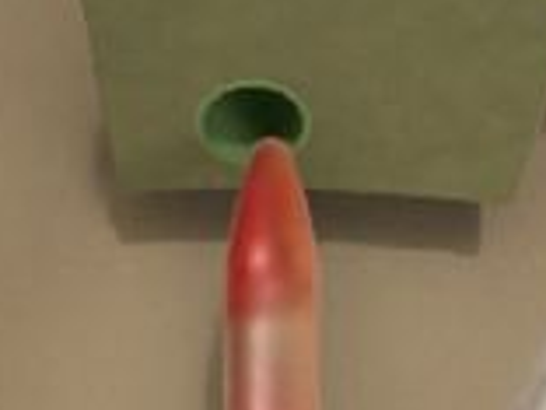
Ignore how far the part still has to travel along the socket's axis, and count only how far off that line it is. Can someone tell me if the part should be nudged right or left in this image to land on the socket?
It should be nudged left.
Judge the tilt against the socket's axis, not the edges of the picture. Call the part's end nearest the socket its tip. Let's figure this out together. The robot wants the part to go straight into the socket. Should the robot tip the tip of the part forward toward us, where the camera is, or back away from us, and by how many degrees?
Back away from us, 8 degrees.
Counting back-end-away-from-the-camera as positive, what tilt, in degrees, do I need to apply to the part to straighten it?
-8 degrees
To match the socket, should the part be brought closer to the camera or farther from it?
Farther
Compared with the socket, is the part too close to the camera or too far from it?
Too close
